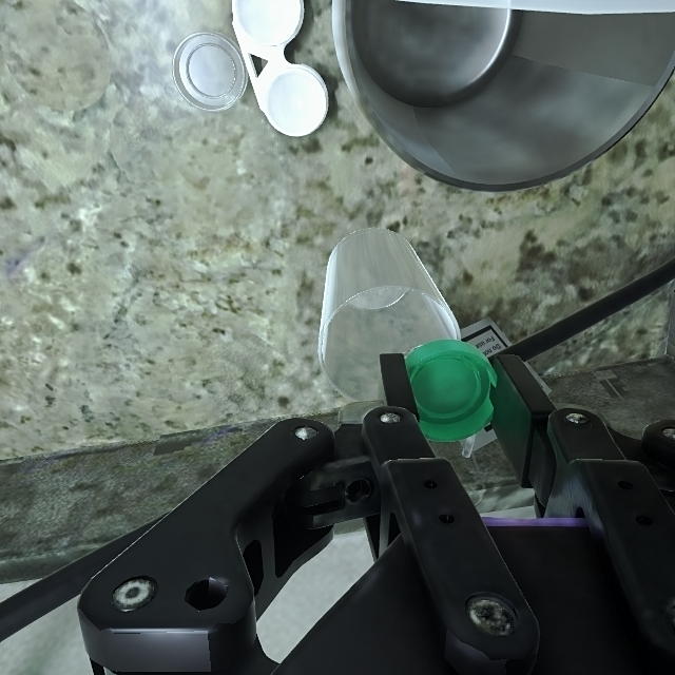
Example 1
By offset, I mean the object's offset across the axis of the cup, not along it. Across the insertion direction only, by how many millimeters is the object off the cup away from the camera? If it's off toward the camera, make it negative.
-5.2 mm
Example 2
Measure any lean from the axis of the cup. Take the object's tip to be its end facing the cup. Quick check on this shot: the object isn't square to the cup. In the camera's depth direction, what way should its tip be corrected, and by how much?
Toward the camera, 8°
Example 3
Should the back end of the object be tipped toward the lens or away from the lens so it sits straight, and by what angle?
Away from the lens, 8°
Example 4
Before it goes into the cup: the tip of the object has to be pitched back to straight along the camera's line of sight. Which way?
Toward the lens
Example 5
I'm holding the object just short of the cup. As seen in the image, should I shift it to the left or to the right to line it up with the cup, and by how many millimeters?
To the left, 14.4 mm
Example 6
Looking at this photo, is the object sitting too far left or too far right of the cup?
It's sitting too far right.
